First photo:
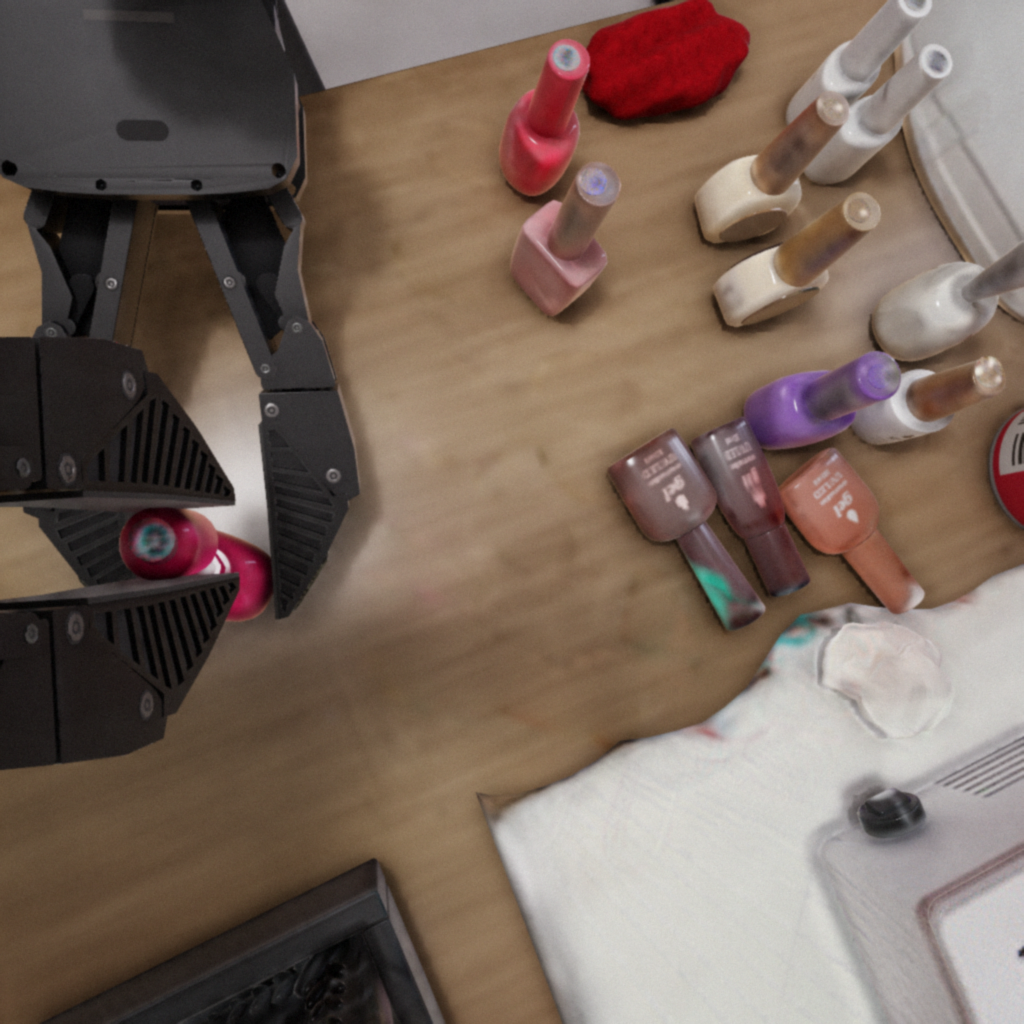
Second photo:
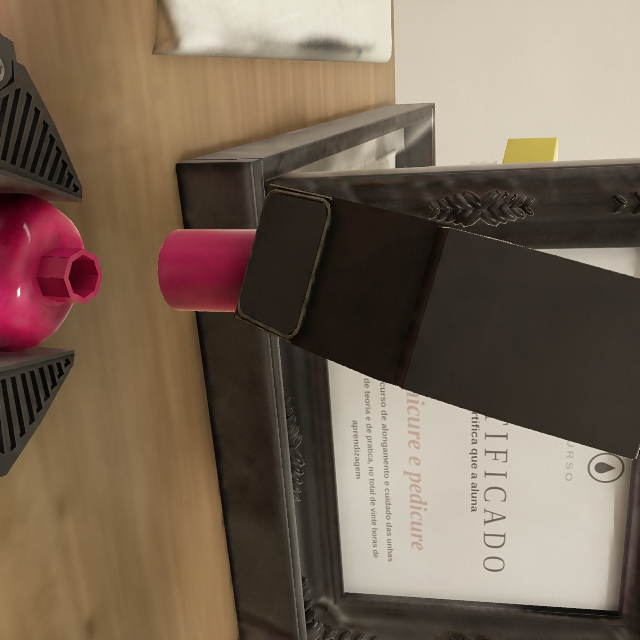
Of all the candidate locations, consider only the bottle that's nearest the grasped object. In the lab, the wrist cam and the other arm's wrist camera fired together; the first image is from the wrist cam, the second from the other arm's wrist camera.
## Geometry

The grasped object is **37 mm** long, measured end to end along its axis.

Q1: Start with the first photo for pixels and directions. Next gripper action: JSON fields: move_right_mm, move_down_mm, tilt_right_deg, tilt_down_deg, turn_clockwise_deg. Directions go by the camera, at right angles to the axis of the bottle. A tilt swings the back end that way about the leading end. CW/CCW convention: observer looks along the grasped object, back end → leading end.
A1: {"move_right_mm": -2.1, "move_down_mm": 6.3, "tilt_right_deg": -2, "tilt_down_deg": -4, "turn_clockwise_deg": 0}
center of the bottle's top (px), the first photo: (198, 569)
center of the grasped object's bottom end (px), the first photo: (184, 542)
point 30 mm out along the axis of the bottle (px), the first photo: (175, 565)
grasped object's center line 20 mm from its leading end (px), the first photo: (169, 543)
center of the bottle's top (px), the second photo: (83, 276)
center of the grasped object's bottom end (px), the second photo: (177, 270)
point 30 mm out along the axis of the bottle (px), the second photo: (187, 282)
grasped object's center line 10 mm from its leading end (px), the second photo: (218, 270)
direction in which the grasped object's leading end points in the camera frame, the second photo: [-0.95, -0.03, 0.30]
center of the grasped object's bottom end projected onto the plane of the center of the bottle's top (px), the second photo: (66, 264)
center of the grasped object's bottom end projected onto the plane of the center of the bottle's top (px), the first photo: (206, 549)
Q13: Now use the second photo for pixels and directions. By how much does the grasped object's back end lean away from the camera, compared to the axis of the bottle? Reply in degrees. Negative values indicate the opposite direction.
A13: 4.6
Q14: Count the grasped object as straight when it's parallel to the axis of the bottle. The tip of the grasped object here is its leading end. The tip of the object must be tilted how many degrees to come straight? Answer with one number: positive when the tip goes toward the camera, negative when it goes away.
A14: -4.6°
